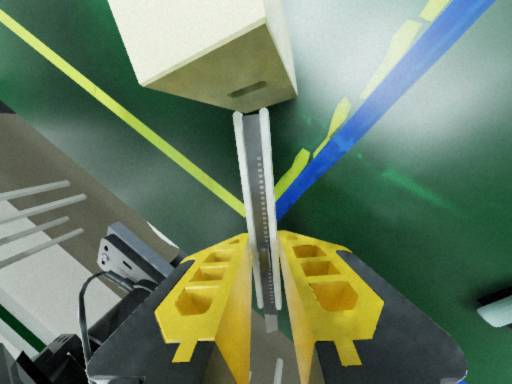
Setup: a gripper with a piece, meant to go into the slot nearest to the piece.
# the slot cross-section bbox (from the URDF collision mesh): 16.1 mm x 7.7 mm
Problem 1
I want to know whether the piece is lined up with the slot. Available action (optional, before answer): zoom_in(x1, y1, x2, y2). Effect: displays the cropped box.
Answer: zoom_in(170, 70, 340, 240)
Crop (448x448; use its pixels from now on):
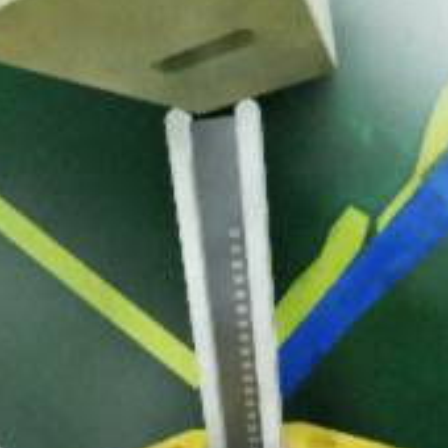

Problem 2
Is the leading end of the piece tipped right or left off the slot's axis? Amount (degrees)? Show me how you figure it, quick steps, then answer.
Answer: Leading end at (212,106)
50 mm back along its center line: (239,379)
If it were straight, that would be at (270,377)
The difference has a component of 30.8 px left
At about 5.0 px/mm, that's 30.8 / 5.0 = 6.2 mm
Its back end leans asin(6.2 / 50) = 7° that way, so its leading end points right
Answer: 7° right

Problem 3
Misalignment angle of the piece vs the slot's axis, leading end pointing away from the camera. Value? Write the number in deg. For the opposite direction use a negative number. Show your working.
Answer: Leading end at (212,106)
50 mm back along its center line: (239,379)
If it were straight, that would be at (270,377)
The difference has a component of 2.3 px away from the camera
At about 2.11 px/mm, that's 2.3 / 2.11 = 1.1 mm
Its back end leans asin(1.1 / 50) = 1° that way, so its leading end points toward the camera
Answer: -1

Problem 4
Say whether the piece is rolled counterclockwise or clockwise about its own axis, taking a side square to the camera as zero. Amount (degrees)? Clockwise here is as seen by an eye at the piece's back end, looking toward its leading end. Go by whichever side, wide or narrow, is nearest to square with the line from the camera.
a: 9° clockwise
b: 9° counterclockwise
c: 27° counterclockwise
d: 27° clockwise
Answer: b

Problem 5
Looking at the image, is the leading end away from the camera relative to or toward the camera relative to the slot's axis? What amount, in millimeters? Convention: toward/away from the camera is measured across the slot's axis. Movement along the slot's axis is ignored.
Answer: 4.9 mm away

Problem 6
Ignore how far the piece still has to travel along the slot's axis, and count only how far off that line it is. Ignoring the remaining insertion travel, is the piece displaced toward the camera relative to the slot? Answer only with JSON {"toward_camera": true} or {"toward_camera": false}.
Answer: {"toward_camera": false}
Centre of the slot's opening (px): (203,53)
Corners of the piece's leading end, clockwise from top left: (161,109), (256,96), (260,103), (173,115)
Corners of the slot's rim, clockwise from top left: (145,65), (247,26), (261,40), (168,75)
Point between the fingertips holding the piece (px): (245,444)
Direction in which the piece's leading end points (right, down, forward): [-0.10, -0.95, -0.31]
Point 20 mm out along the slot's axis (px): (232,189)
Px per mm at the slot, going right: 6.7
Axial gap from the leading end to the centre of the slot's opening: 6.4 mm
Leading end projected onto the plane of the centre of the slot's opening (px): (203,63)
